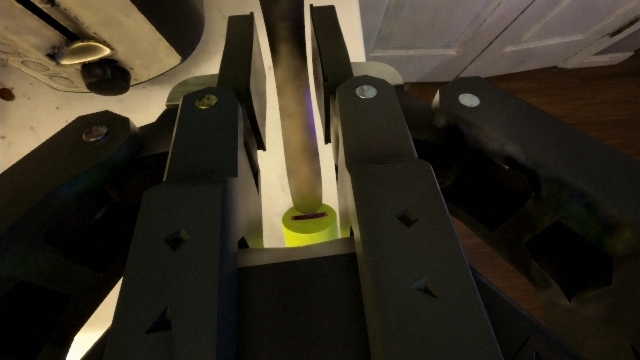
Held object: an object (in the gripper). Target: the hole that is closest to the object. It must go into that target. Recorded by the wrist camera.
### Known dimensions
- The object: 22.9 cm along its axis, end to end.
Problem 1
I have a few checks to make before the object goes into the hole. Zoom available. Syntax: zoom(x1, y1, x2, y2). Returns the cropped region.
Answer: zoom(230, 110, 380, 260)
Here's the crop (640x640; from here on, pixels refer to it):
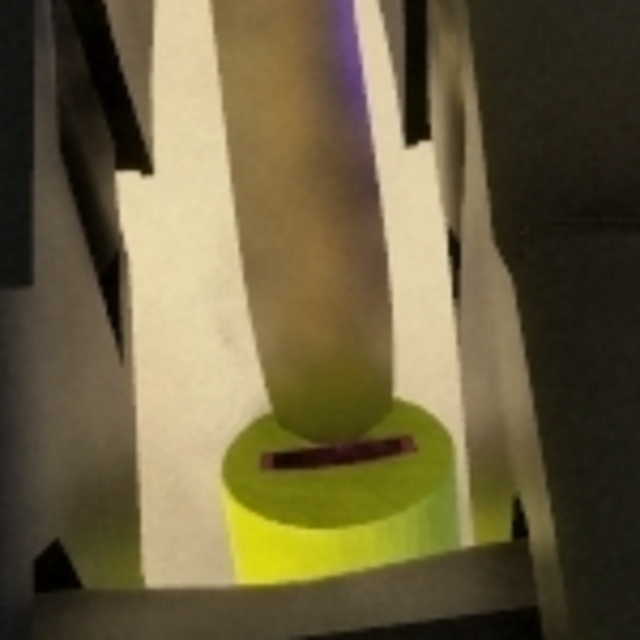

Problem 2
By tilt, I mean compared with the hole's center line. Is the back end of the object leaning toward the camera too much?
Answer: Yes

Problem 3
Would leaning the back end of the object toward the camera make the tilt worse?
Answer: Yes

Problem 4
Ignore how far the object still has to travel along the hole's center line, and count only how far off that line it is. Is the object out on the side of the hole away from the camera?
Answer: No

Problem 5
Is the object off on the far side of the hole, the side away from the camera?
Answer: No
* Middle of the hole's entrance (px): (337, 455)
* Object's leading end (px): (336, 437)
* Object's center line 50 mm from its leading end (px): (306, 205)
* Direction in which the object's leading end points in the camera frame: [0.04, 0.60, 0.80]
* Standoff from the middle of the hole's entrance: 4.3 mm
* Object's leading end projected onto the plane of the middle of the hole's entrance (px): (339, 461)
